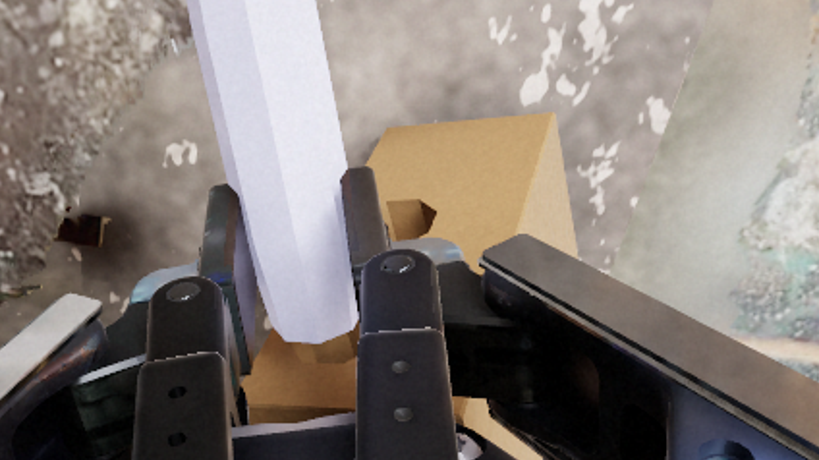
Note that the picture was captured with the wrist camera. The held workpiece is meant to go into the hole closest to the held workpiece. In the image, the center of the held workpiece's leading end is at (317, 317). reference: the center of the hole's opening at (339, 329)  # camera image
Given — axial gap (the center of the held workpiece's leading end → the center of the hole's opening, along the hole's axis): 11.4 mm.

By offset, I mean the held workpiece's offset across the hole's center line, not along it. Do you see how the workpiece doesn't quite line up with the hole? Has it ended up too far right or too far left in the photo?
It's ended up too far left.
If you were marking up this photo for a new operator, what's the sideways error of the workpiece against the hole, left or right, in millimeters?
Left, 3.7 mm
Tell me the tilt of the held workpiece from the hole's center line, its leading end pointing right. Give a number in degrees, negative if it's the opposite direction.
-6
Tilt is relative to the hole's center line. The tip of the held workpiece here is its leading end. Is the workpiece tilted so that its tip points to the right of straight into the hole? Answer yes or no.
no
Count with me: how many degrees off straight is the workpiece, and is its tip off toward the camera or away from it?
2 degrees, toward the camera.
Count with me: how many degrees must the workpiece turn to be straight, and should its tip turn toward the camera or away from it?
2 degrees, away from the camera.
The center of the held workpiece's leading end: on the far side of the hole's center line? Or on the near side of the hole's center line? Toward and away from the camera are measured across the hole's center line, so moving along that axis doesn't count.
Near side
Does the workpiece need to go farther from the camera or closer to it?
Farther from the camera, by 8.9 mm.
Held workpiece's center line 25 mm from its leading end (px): (295, 214)
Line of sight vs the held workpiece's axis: 57°
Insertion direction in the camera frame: [0.28, 0.82, 0.50]
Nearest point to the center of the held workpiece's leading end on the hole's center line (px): (326, 289)
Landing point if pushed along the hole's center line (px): (331, 357)
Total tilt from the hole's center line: 6°
